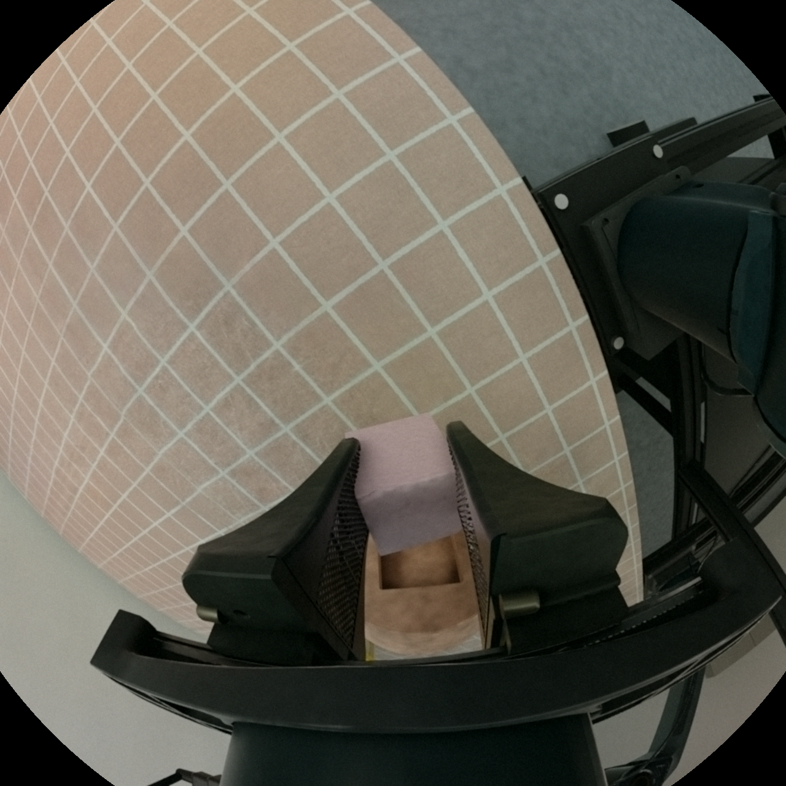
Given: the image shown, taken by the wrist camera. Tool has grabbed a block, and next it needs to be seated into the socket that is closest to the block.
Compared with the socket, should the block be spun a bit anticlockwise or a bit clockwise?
clockwise
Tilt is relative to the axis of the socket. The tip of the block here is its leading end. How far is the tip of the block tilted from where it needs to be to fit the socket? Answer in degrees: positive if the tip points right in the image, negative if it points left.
+6°
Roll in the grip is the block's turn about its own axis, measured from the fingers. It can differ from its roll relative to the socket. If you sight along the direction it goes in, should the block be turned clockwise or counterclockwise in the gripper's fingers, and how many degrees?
Clockwise, 11 degrees
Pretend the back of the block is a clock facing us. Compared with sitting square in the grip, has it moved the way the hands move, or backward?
It has moved backward, 11°.
